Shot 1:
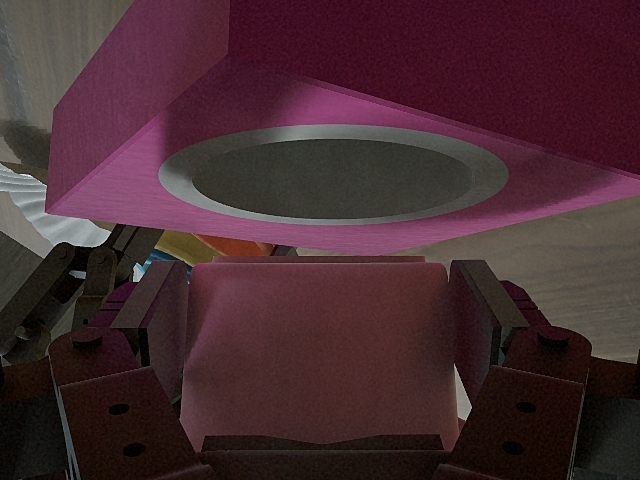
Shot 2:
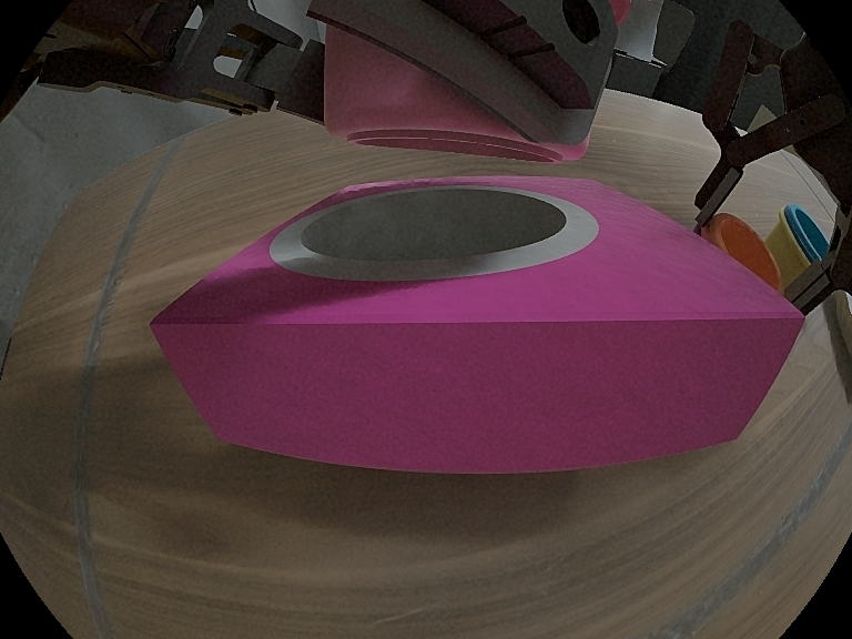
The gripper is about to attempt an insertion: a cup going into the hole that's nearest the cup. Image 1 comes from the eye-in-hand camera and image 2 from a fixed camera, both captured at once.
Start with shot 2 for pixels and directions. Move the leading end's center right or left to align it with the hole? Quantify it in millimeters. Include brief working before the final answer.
Leading end at (454, 148), hole at (432, 211)
Gap along the axis ≈ 14.9 mm
Pushed straight in, it lands at (458, 209)
Its miss has a component of 26.2 px right
Scale that way ≈ 4.19 px/mm
Offset = 26.2 / 4.19 = 6.3 mm
Answer: 6.3 mm left
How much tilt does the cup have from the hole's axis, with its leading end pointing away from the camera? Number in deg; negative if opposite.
-5
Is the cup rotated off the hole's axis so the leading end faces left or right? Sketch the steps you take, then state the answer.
Leading end at (454, 148)
10 mm back along its center line: (458, 107)
If it were straight, that would be at (451, 106)
The difference has a component of 6.8 px right
At about 4.48 px/mm, that's 6.8 / 4.48 = 1.5 mm
Its tail end leans asin(1.5 / 10) = 9° that way, so its leading end points left
Answer: left
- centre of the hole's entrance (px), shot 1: (332, 187)
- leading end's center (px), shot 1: (319, 256)
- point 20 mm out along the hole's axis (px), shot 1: (332, 274)
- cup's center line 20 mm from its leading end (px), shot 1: (319, 343)
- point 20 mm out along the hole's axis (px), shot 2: (425, 128)
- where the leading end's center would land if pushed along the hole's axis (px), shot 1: (319, 193)
